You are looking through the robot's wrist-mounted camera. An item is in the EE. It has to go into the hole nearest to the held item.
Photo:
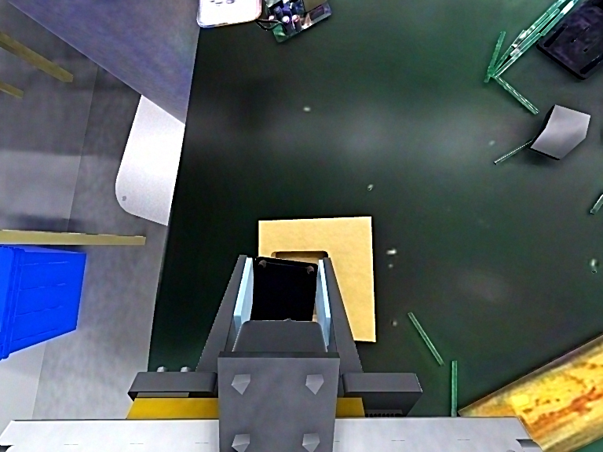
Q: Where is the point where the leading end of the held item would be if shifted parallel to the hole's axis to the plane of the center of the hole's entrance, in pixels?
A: (293, 288)
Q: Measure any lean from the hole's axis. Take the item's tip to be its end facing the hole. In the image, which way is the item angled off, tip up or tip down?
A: Tip up
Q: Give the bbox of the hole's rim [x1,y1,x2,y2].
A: [270, 250, 329, 319]
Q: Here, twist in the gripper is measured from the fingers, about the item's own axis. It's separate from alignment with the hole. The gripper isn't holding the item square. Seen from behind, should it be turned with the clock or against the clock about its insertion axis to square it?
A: It should be turned against the clock.
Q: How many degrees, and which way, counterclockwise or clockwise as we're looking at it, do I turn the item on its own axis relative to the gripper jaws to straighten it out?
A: 6 degrees counterclockwise
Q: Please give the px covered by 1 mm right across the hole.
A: 1.4
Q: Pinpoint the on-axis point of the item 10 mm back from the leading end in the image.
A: (282, 299)
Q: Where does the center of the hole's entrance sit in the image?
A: (299, 284)
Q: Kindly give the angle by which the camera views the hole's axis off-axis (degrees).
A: 16
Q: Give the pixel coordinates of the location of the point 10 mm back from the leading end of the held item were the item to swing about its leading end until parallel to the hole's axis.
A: (277, 298)
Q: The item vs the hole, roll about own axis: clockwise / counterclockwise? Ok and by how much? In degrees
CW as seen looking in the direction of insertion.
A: 9° clockwise
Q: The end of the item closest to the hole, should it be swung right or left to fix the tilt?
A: It should be swung right.
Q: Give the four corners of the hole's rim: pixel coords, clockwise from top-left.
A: (270, 251), (328, 250), (329, 319), (270, 316)
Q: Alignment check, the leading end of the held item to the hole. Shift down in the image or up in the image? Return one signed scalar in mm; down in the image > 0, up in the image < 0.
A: -3
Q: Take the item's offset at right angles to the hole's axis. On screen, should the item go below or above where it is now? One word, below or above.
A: above
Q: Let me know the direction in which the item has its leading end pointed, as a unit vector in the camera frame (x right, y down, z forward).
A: [-0.04, 0.02, 1.00]
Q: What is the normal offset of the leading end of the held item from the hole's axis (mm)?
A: 5
